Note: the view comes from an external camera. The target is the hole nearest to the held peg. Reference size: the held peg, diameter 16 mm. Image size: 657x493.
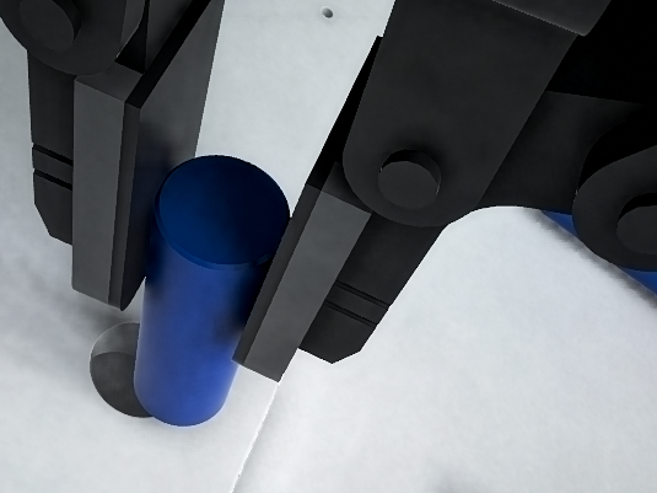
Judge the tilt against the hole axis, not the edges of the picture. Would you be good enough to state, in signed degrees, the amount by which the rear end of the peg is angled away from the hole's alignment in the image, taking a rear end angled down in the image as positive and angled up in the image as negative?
-3.8°
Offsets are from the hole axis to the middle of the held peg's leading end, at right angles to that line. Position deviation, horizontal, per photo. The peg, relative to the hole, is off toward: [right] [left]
Right
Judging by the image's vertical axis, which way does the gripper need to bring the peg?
Up
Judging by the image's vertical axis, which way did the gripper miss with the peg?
Down
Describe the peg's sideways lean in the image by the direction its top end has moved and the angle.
Left, 12.8°
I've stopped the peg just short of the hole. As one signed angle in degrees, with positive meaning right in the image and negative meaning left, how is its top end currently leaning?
-12.8°
